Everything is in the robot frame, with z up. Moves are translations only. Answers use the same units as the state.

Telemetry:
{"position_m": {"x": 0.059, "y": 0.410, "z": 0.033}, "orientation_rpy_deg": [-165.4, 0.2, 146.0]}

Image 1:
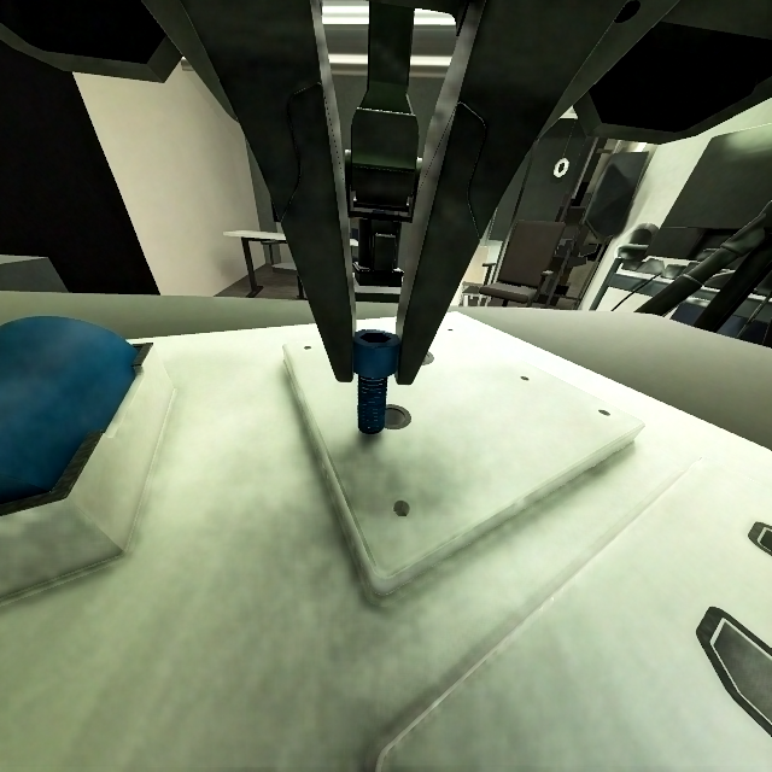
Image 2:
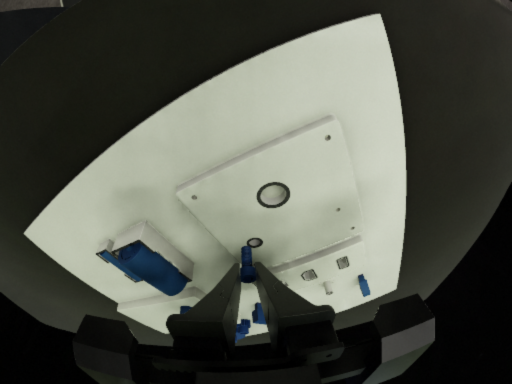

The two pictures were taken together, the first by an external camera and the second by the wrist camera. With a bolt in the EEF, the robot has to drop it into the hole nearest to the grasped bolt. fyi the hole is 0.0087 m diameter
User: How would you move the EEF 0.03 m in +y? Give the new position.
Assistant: {"x": 0.059, "y": 0.440, "z": 0.033}
